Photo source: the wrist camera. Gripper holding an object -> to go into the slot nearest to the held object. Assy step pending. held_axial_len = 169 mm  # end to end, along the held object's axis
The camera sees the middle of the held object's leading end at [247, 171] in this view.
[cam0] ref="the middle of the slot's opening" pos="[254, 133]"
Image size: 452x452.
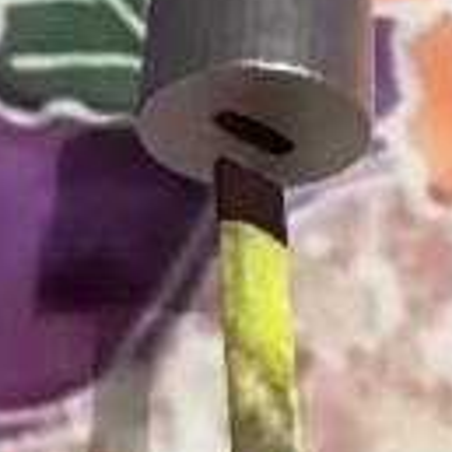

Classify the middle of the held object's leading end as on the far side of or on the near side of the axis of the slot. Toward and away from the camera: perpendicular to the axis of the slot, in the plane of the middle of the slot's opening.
far side

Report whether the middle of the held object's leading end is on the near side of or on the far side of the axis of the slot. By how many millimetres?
far side, 5.9 mm

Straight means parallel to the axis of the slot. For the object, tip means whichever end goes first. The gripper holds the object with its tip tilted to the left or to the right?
The tip is tilted to the left.

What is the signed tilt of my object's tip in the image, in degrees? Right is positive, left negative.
-5°

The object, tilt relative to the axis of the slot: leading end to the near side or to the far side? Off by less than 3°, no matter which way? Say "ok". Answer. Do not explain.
far side

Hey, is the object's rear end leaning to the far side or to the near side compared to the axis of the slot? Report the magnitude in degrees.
near side, 8°
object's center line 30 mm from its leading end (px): [262, 392]
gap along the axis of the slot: 1.6 mm
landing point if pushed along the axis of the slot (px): [248, 160]
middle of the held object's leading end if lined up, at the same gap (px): [253, 145]
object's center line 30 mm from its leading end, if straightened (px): [235, 408]
